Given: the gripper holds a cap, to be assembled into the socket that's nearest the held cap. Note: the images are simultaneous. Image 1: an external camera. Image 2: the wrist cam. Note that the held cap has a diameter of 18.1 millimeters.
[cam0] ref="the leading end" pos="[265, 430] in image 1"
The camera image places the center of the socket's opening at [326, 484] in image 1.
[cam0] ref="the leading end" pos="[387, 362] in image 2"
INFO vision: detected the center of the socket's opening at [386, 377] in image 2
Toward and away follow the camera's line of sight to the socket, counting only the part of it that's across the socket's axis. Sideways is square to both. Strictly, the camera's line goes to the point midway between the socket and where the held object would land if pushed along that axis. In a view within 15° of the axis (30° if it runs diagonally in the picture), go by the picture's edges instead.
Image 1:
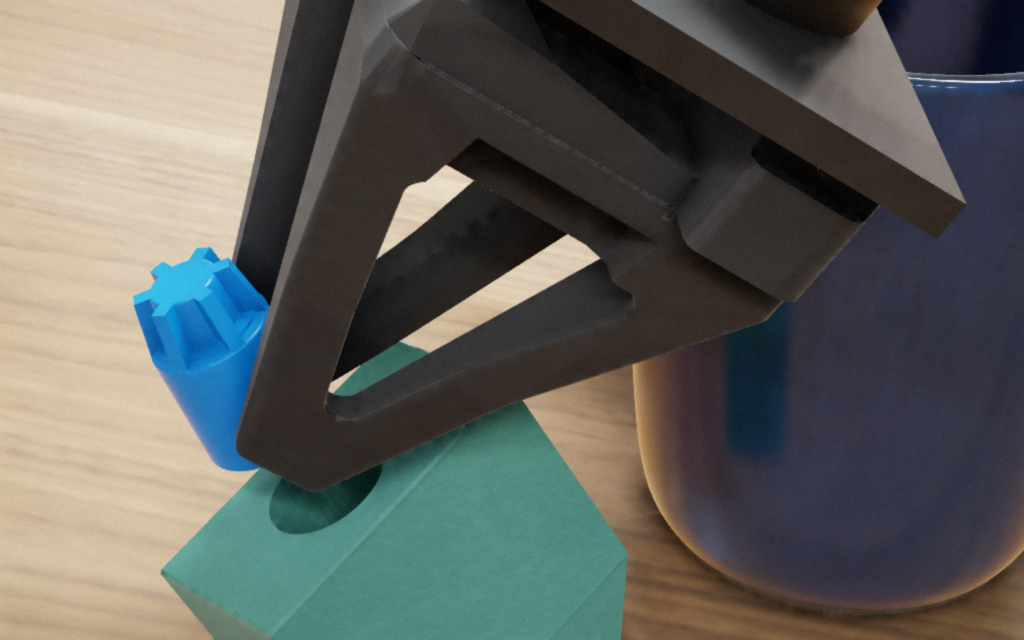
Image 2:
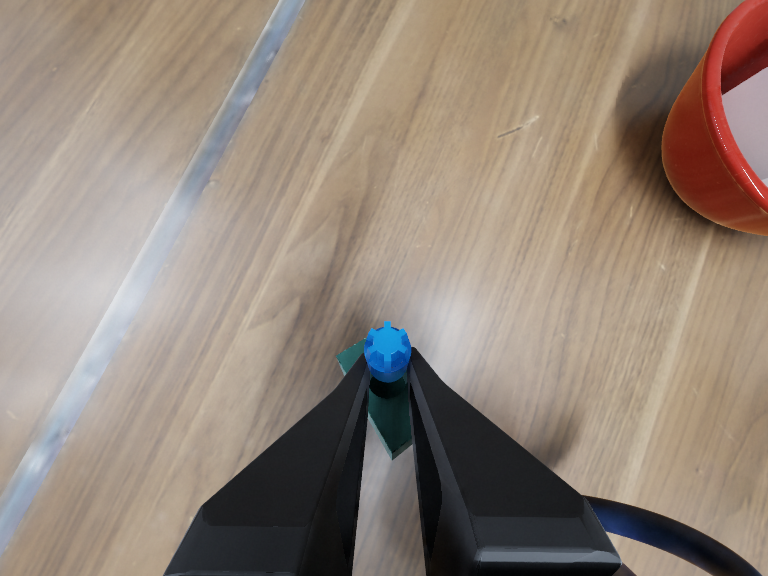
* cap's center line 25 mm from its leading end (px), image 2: [387, 343]
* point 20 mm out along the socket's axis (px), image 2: [386, 361]
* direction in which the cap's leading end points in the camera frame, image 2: [0.02, 0.52, 0.86]
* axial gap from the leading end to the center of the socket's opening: 13 mm
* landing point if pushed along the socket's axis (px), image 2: [388, 372]
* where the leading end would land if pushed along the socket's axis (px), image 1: [311, 489]

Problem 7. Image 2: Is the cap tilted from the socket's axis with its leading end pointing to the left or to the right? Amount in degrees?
0°

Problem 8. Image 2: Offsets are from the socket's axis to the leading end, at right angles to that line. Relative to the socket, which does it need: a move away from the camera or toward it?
toward

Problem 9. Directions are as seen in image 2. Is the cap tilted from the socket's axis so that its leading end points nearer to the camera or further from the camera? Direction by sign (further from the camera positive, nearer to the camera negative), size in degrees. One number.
7

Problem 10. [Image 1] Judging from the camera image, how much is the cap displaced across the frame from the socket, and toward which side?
2 mm toward the left

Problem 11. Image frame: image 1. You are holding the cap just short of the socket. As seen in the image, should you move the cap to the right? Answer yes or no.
Yes
